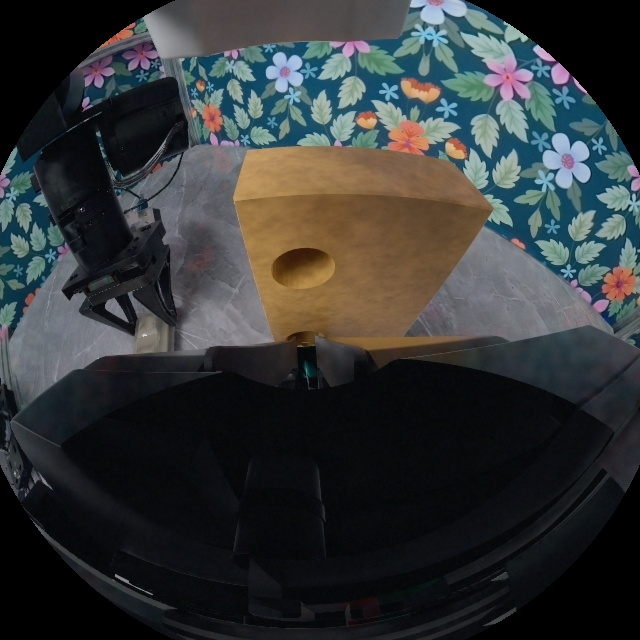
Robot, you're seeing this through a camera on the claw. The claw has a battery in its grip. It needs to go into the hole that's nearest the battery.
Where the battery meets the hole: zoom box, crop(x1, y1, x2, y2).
crop(250, 300, 360, 410)
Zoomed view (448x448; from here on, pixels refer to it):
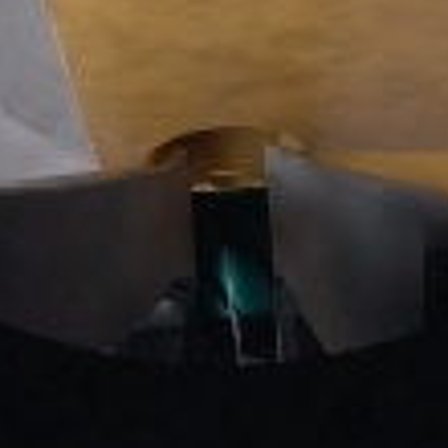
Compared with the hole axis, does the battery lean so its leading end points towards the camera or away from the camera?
Towards
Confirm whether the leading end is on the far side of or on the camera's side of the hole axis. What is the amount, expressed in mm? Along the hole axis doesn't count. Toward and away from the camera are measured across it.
Camera's side, 0.6 mm
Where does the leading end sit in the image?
(227, 172)
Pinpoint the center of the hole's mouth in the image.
(224, 161)
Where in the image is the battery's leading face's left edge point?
(175, 176)
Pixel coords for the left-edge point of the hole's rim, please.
(144, 168)
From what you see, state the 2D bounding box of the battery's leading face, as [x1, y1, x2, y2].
[175, 167, 279, 178]
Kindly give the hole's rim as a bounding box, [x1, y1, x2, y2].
[144, 126, 304, 191]
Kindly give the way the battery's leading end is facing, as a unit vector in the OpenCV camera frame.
[-0.07, -1.00, 0.02]
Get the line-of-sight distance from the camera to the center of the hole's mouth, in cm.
9.6 cm
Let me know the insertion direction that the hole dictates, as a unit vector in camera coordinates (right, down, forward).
[-0.11, -0.88, 0.46]
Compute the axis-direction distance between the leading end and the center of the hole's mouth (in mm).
1.5 mm
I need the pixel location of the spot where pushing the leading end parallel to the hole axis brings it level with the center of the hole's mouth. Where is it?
(226, 158)
